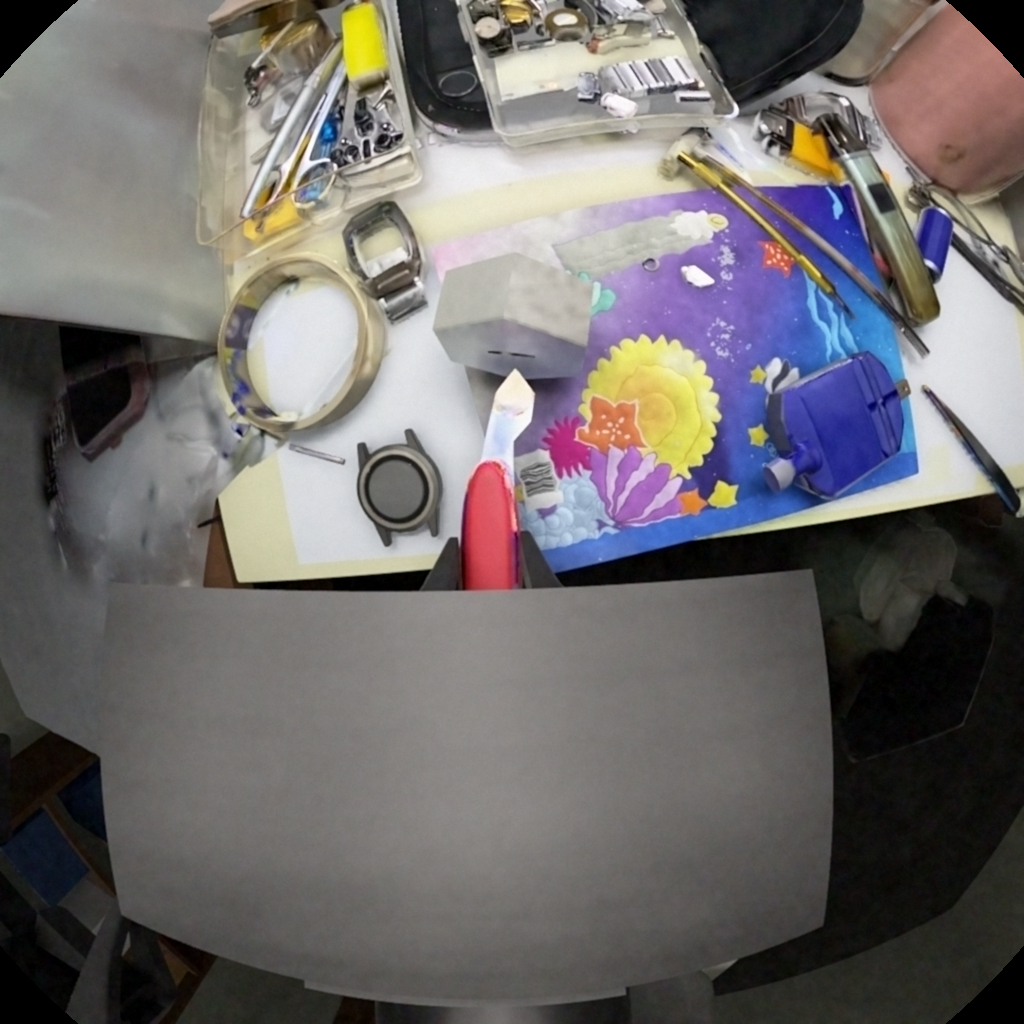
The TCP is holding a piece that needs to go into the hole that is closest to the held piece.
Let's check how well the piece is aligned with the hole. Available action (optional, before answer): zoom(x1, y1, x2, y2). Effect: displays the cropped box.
zoom(420, 320, 600, 500)
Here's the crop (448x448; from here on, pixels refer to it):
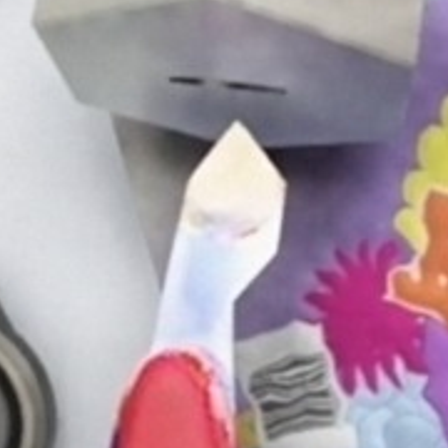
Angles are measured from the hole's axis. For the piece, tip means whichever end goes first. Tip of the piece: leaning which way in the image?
Left
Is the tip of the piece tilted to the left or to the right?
The tip is tilted to the left.
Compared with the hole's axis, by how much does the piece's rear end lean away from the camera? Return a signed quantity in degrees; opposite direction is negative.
16
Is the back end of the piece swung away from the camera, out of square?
Yes
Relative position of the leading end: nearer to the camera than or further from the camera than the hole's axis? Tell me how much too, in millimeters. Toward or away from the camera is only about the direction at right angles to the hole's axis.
further, 4.8 mm
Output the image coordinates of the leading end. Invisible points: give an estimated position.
(238, 121)
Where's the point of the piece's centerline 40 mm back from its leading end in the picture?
(219, 412)
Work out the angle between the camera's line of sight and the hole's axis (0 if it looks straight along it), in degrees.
69°
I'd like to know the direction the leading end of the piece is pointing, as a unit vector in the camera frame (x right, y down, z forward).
[0.07, -0.96, -0.26]
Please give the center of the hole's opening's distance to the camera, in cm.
15.3 cm
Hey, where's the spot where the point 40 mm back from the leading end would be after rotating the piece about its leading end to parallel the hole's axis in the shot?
(191, 414)
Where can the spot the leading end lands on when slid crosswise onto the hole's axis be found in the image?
(223, 106)
